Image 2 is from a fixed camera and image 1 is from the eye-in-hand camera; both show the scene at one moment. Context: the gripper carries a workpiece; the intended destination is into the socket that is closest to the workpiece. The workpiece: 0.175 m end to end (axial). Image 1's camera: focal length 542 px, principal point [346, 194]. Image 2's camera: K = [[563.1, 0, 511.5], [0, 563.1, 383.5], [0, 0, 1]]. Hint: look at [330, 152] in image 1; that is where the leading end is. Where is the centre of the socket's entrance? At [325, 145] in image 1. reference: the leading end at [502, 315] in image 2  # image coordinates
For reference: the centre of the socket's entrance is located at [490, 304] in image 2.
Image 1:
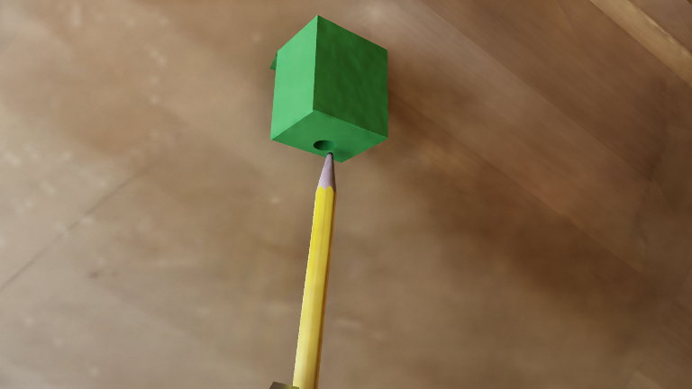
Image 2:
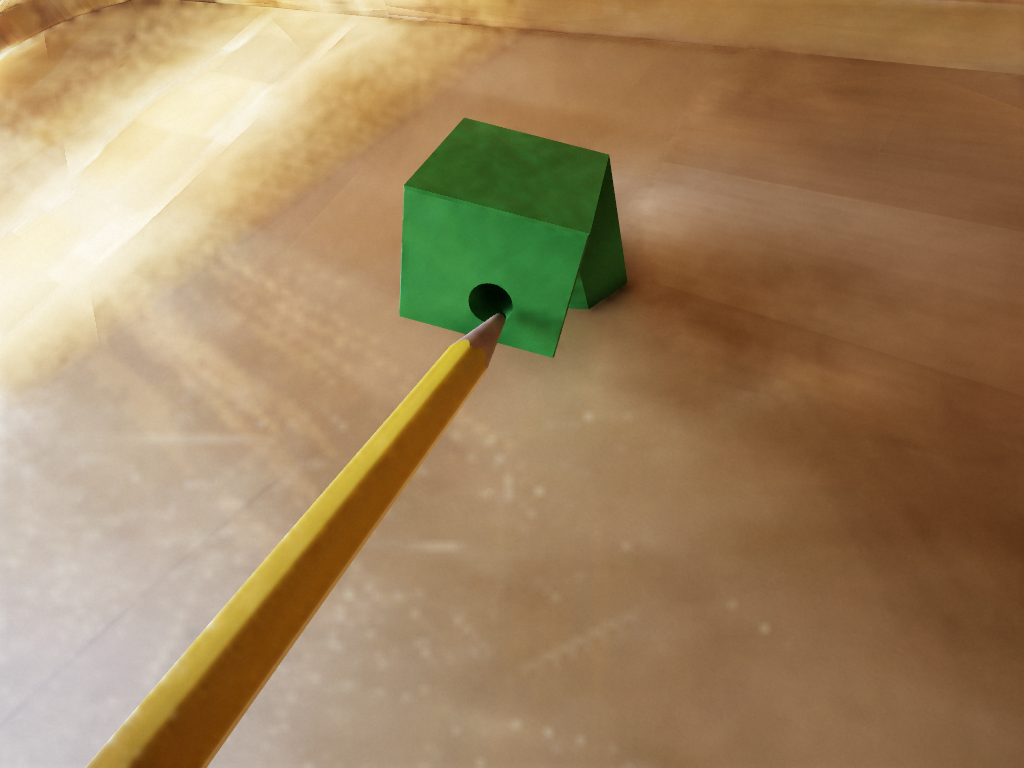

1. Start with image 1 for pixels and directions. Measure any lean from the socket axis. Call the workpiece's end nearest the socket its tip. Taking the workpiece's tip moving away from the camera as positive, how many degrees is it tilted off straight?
9°

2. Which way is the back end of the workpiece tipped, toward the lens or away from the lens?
Toward the lens

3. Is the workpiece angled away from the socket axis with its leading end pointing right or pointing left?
Right

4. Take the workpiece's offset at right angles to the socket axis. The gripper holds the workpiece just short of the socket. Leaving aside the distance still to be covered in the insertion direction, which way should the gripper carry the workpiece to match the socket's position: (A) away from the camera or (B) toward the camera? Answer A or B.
B

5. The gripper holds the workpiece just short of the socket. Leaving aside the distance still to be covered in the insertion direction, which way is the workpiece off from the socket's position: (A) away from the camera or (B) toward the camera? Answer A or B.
A

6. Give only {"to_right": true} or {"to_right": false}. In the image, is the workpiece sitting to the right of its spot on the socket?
{"to_right": true}

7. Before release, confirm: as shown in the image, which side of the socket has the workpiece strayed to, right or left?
Right
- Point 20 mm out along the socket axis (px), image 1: [322, 198]
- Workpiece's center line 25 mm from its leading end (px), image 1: [323, 214]
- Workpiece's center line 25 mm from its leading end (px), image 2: [443, 392]
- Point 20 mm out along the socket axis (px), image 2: [459, 374]
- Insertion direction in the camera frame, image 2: [0.21, -0.65, 0.73]
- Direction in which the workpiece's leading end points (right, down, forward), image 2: [0.33, -0.54, 0.78]
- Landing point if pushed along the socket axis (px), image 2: [504, 310]
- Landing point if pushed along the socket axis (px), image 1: [330, 148]

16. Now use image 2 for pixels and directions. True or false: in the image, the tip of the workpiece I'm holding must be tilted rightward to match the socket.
False

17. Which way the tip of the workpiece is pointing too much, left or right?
It points too much to the right.
